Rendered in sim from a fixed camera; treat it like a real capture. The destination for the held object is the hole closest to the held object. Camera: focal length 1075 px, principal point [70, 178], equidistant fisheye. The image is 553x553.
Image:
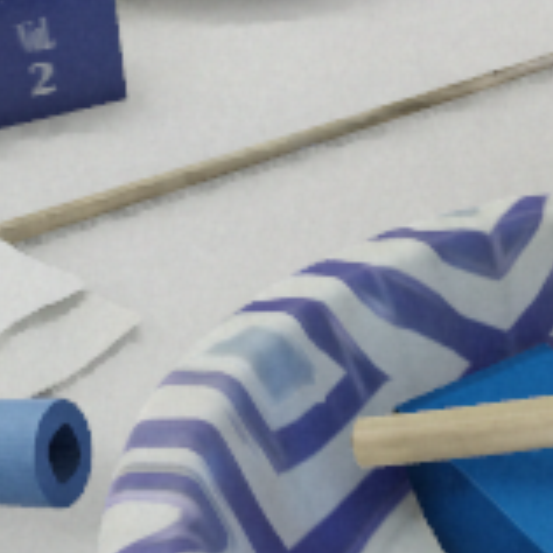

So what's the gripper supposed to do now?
Swing the held object's back end 4° down in the image, pivoting on its leading end. Move the held object 1 mm down in the image and 2 mm towards the camera. Then guide it straight in.

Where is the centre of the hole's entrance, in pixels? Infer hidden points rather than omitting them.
[64, 453]

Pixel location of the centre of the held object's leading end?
[358, 443]

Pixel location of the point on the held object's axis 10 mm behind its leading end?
[439, 435]

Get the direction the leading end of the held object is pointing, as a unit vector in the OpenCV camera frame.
[-0.83, 0.19, 0.52]

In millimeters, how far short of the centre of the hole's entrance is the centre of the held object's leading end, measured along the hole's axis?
40 mm

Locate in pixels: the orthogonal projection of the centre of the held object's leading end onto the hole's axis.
[353, 453]

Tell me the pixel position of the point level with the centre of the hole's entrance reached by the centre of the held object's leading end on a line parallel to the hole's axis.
[73, 445]

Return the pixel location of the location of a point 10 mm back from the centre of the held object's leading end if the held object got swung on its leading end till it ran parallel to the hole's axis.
[440, 440]
